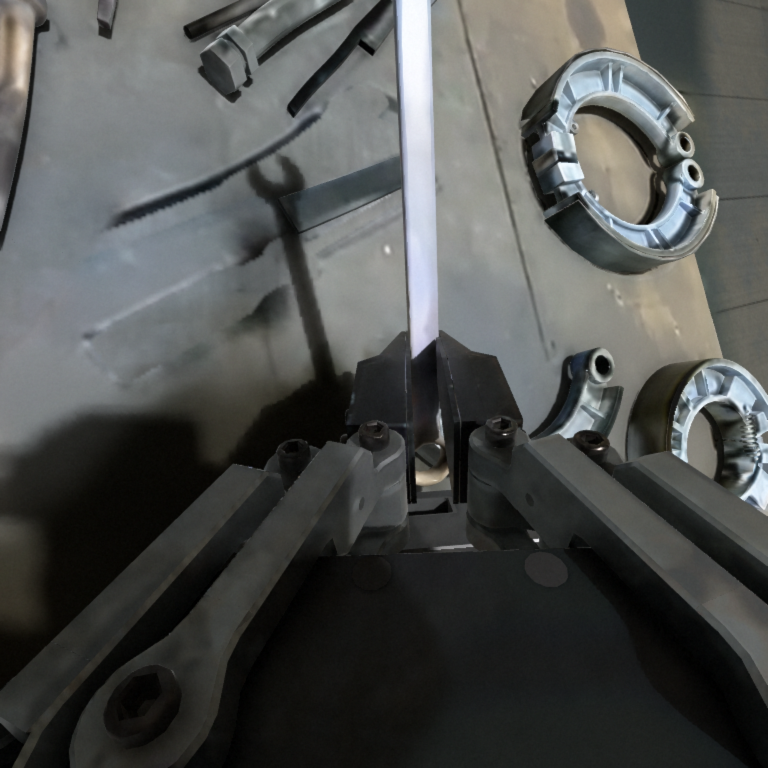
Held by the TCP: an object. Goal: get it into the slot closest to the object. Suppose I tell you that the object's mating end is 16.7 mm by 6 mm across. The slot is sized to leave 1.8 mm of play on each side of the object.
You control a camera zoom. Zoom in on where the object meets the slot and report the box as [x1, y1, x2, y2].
[290, 260, 570, 540]
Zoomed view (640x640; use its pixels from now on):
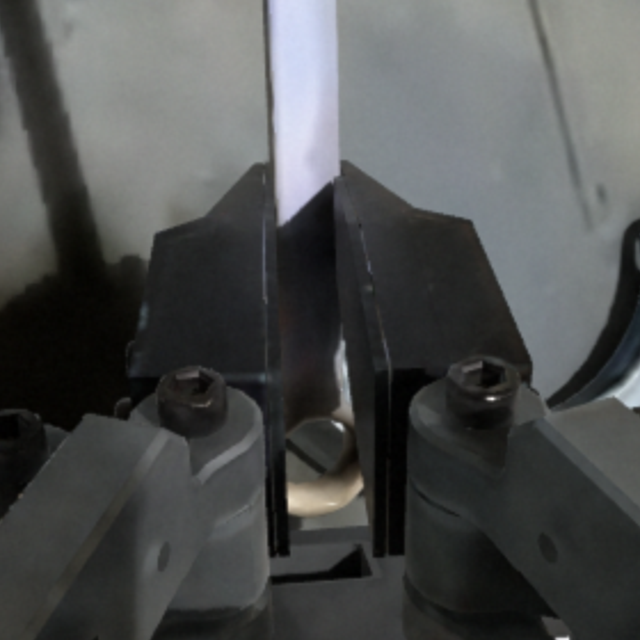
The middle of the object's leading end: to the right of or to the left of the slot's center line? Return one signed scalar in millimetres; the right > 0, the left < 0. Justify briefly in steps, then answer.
Leading end at (311, 507), slot at (294, 564)
Gap along the axis ≈ 8.7 mm
Pushed straight in, it lands at (313, 564)
Its miss has a component of 18.4 px to the right
Scale that way ≈ 7.25 px/mm
Offset = 18.4 / 7.25 = 2.5 mm
Final answer: 2.5
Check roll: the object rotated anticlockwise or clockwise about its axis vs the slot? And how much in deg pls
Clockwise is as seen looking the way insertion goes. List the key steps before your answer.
Across its leading end, its midline runs from (276, 513) to (345, 501)
Matched to the slot, that would run from (274, 510) to (347, 504)
So it's rolled about 11° anticlockwise
Final answer: 11 deg anticlockwise
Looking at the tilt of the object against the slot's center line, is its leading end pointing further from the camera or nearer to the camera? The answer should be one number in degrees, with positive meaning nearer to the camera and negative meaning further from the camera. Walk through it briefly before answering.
Leading end at (311, 507)
50 mm back along its center line: (302, 140)
If it were straight, that would be at (300, 139)
The difference has a component of 1.3 px nearer to the camera
At about 1.03 px/mm, that's 1.3 / 1.03 = 1.3 mm
Its rear end leans asin(1.3 / 50) = 1° that way, so its leading end points further from the camera
Final answer: -1
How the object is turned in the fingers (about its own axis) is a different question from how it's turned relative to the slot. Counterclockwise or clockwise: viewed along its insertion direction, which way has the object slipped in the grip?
It has slipped counterclockwise in the grip.
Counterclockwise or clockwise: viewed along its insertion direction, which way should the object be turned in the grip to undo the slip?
It should be turned clockwise in the grip.
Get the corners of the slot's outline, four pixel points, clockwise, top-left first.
(219, 552), (360, 541), (374, 577), (224, 588)
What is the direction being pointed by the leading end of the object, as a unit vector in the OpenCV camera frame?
[0.05, 0.96, 0.28]
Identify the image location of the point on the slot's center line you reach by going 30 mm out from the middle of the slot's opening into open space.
(287, 359)
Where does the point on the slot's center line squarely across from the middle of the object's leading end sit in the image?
(292, 507)
